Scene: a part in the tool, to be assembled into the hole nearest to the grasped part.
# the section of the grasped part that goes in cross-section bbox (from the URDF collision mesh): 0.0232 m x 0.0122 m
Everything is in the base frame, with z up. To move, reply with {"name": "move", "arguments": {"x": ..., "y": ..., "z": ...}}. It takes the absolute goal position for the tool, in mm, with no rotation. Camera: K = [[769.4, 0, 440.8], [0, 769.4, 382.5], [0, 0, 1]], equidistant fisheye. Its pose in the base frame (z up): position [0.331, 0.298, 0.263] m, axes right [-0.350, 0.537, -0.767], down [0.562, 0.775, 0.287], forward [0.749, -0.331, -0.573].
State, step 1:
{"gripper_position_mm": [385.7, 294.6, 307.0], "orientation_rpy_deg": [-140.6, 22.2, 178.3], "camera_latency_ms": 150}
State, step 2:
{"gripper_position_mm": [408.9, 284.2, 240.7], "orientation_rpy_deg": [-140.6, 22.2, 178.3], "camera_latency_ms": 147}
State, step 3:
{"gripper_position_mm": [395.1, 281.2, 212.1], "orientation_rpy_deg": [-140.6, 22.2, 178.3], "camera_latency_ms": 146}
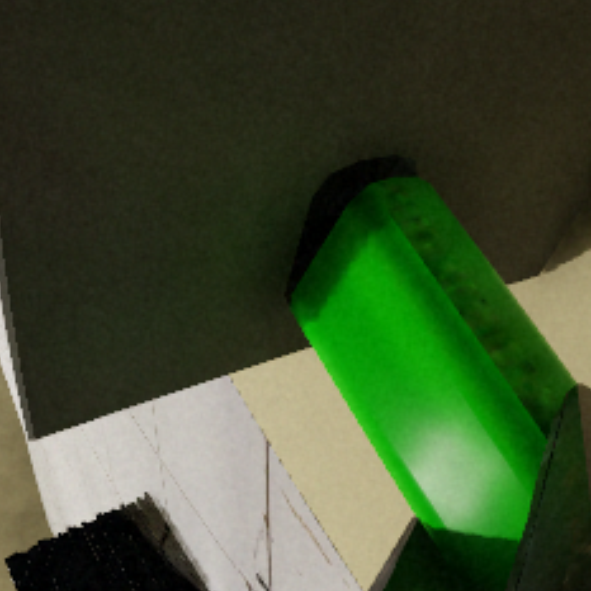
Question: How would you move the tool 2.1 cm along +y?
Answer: {"name": "move", "arguments": {"x": 395.1, "y": 302.2, "z": 212.1}}

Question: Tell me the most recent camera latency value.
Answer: 146 ms

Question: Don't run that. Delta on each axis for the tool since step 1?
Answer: [9.4, -13.4, -94.9]

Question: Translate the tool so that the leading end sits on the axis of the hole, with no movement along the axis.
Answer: {"name": "move", "arguments": {"x": 396.8, "y": 281.2, "z": 210.8}}
